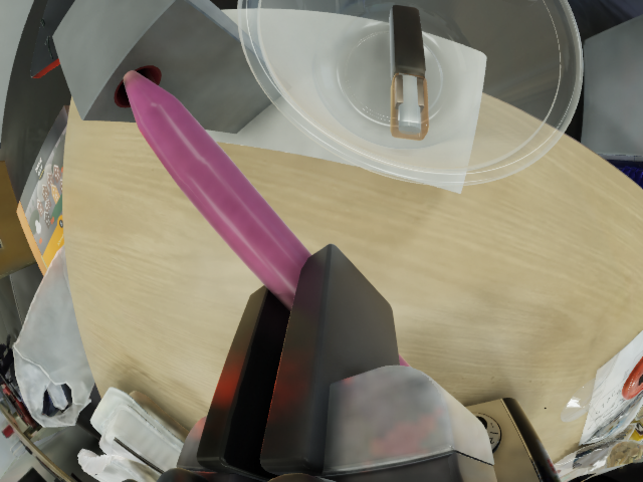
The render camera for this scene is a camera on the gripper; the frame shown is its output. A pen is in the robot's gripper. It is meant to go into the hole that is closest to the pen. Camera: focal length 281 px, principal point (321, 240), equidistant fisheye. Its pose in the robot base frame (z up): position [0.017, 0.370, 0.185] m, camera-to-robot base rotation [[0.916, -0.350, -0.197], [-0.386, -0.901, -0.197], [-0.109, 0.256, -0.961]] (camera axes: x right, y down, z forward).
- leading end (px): (128, 74)
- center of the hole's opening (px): (137, 87)
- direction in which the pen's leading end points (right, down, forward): [-0.62, -0.75, -0.24]
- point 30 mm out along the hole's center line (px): (197, 181)
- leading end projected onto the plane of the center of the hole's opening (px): (124, 67)
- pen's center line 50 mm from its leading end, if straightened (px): (260, 273)
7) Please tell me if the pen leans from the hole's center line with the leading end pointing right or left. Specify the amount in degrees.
left, 5 degrees
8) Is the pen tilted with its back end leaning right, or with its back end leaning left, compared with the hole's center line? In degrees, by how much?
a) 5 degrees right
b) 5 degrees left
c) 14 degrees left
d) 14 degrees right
a
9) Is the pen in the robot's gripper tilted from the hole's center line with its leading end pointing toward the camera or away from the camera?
toward
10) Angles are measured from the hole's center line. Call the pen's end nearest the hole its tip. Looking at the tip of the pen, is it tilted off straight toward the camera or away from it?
Toward
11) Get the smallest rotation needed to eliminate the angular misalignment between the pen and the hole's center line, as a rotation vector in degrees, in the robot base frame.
[-6, -1, -2]
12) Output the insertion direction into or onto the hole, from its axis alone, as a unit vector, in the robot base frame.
[-0.23, 0.97, 0.00]
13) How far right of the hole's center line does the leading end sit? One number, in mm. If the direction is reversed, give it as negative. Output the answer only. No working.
-0.5
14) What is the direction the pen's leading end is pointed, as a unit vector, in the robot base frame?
[-0.26, 0.96, 0.10]
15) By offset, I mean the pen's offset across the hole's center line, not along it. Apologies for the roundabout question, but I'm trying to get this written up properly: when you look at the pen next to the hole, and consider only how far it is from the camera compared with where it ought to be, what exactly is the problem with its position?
It's too close to the camera
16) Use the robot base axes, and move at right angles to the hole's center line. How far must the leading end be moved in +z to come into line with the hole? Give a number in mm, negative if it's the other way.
-8.6
